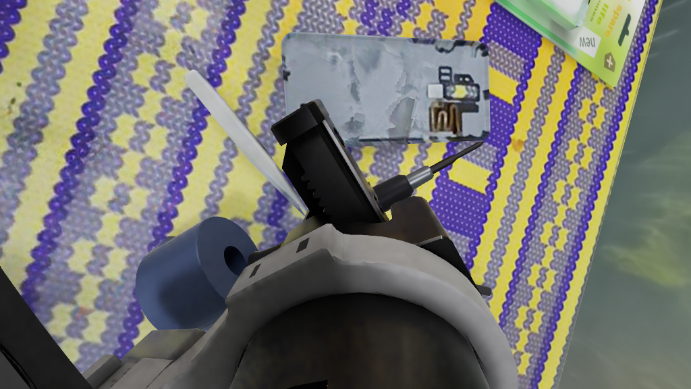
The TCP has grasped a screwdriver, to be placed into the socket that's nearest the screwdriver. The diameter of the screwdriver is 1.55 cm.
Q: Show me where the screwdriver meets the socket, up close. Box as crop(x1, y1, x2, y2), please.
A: crop(200, 220, 300, 320)
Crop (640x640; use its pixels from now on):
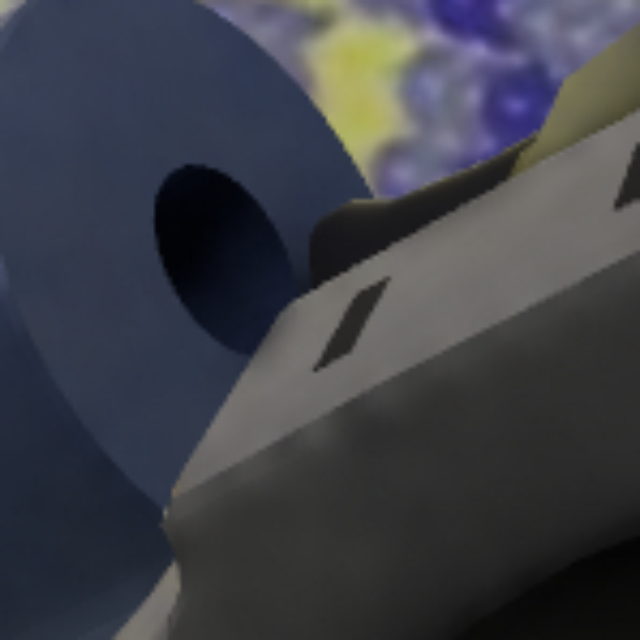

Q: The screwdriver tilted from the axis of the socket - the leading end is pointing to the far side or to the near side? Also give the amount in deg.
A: near side, 2 deg

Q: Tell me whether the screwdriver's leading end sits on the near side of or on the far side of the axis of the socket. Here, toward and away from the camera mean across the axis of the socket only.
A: far side

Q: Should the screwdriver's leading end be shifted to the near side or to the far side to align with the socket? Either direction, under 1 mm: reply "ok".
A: near side
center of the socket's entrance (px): (227, 259)
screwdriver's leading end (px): (363, 301)
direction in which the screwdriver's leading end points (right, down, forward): [-0.86, 0.49, 0.17]
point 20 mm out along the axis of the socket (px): (432, 146)
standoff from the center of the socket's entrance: 3.0 mm
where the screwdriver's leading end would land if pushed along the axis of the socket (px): (334, 316)
